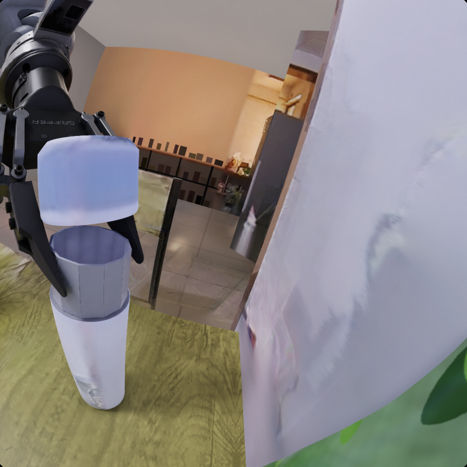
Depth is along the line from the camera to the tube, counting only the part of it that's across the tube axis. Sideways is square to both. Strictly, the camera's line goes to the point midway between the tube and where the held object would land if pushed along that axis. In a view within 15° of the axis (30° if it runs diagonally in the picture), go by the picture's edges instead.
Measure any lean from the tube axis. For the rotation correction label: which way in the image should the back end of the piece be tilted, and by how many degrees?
Right, 10°

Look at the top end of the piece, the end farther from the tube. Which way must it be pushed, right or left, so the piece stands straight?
Right

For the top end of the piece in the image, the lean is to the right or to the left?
left

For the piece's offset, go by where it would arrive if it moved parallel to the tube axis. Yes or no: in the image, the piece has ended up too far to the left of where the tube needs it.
Yes

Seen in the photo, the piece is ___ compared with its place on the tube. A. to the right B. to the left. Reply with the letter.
B

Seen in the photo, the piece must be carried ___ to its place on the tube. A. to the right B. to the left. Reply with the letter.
A

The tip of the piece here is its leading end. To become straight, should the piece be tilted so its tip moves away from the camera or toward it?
It should be tilted so its tip moves away from the camera.

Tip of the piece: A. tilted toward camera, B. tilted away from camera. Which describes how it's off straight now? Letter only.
A

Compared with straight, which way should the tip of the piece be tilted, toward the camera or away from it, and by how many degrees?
Away from the camera, 9°
